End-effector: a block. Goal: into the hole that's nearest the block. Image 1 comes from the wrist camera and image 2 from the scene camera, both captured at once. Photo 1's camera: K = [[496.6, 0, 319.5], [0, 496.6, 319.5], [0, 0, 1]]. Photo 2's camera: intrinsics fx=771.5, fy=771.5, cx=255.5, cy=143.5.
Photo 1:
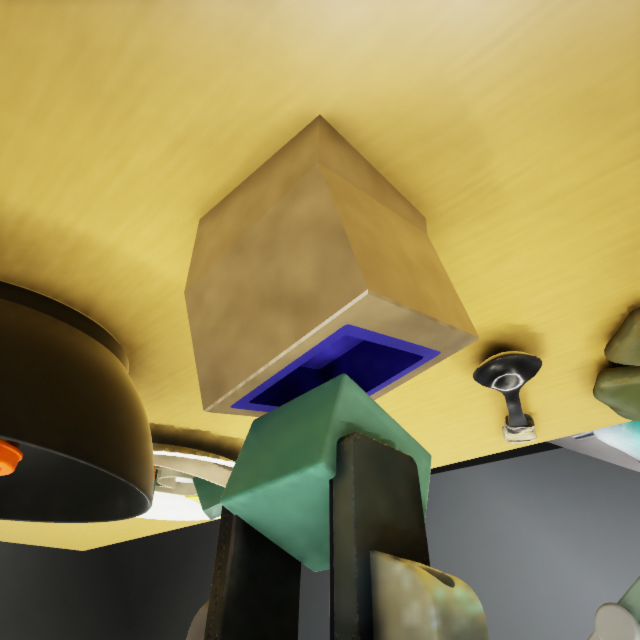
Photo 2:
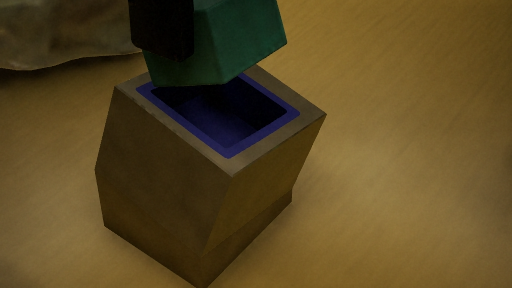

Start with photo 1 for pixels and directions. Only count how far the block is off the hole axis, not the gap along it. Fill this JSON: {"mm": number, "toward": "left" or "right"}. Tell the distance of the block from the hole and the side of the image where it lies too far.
{"mm": 4.3, "toward": "left"}

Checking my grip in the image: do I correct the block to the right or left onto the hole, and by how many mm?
Right, 4.3 mm

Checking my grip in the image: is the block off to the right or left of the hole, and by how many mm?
Left, 4.3 mm

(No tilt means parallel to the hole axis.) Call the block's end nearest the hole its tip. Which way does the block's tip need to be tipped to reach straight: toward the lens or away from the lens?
Toward the lens, by 26°.

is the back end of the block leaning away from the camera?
no

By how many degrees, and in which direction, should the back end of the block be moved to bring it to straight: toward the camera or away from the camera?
26°, away from the camera

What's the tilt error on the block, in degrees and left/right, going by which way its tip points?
25° right

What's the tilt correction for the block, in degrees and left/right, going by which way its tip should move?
25° left

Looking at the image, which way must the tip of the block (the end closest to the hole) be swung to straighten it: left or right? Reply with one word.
left
